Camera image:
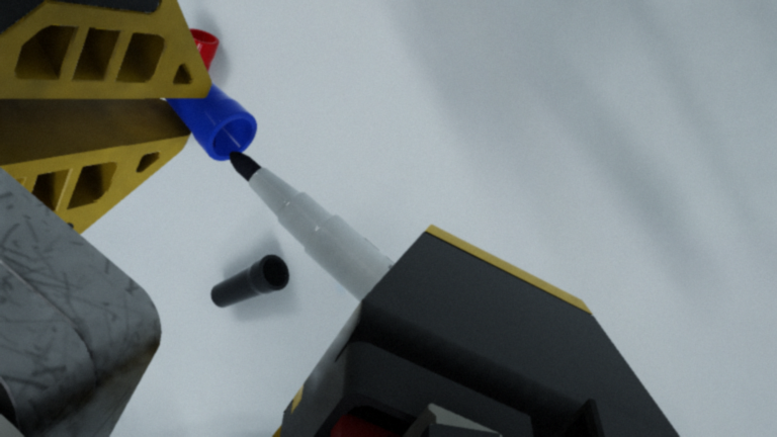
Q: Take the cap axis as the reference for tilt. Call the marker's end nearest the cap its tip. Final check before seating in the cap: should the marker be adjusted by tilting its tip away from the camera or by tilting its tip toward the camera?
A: It should be adjusted by tilting its tip 14° away from the camera.
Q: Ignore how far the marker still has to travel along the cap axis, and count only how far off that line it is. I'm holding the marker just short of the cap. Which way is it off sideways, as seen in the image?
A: Left.
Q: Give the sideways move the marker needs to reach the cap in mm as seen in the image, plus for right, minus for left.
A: +2.8 mm
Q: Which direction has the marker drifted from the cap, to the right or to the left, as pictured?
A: It has drifted to the left.
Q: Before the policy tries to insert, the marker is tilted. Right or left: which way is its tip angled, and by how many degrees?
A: Left, 5 degrees
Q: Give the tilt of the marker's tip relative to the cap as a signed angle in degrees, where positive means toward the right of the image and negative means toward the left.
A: -5°
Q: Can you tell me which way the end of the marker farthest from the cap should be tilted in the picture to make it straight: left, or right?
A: Left
